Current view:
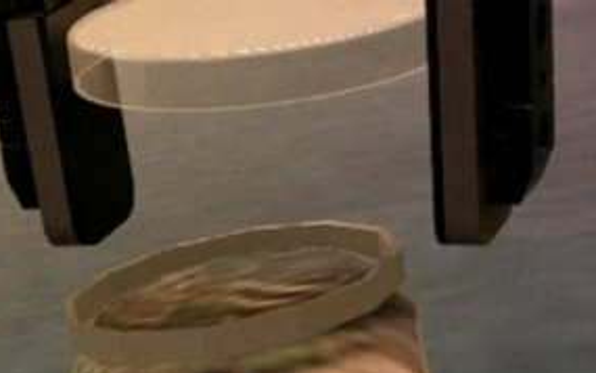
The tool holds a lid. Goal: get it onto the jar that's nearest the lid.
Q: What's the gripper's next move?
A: Swing the lid's upper end 5° left and 3° away from the camera, pivoting on its bottom. Shift the lid 12 mm left and 11 mm toward the camera. Then guide it straight on.
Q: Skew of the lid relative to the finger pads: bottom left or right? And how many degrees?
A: 0°
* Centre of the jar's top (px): (229, 275)
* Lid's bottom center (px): (264, 58)
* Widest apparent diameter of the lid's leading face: 390 px
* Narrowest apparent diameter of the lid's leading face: 87 px
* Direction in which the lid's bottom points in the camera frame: [0.14, 0.92, 0.35]
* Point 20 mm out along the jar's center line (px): (202, 148)
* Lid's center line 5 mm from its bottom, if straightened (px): (258, 26)
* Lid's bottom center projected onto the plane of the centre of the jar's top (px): (300, 242)
